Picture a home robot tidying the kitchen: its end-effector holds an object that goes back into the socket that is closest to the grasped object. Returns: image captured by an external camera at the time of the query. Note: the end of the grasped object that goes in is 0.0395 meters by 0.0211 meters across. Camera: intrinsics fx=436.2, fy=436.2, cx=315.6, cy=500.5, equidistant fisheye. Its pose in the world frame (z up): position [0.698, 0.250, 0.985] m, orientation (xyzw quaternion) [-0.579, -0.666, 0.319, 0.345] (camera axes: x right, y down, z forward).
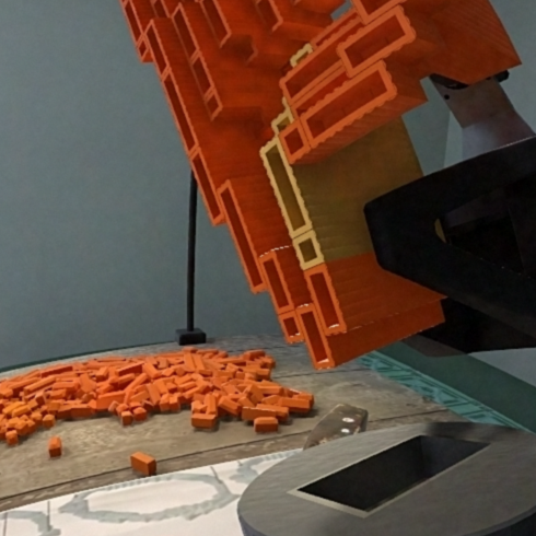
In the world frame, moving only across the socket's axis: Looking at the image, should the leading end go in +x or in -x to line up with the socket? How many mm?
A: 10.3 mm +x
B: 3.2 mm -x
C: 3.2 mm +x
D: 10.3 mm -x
A

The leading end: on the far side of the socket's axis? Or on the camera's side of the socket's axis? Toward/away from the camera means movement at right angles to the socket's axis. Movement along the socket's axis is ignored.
far side

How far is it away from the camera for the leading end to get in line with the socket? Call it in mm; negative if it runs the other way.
-10.5

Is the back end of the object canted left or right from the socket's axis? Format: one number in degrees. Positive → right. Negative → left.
-5.8

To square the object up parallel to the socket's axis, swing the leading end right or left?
left

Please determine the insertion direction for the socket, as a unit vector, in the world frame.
[0.18, 0.31, -0.94]

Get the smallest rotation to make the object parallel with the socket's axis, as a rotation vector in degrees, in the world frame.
[-6, -4, -2]

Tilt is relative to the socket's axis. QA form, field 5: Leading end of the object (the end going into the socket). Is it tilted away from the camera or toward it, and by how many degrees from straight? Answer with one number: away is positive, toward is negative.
4.6°

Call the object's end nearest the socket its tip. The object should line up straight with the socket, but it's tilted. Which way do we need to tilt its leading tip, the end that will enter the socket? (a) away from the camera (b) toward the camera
b

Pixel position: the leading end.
[387, 343]

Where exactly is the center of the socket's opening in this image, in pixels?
[399, 465]

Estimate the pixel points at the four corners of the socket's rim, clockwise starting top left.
[295, 490], [419, 434], [491, 443], [368, 512]

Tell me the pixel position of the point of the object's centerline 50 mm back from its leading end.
[321, 147]

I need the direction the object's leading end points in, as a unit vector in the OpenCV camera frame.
[0.31, 0.85, 0.42]

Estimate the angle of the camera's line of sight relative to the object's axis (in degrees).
82.4°

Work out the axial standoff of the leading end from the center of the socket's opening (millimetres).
26.9 mm

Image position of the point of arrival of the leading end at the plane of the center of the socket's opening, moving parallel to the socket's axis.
[404, 450]

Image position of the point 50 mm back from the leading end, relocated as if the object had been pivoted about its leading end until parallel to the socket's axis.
[344, 147]
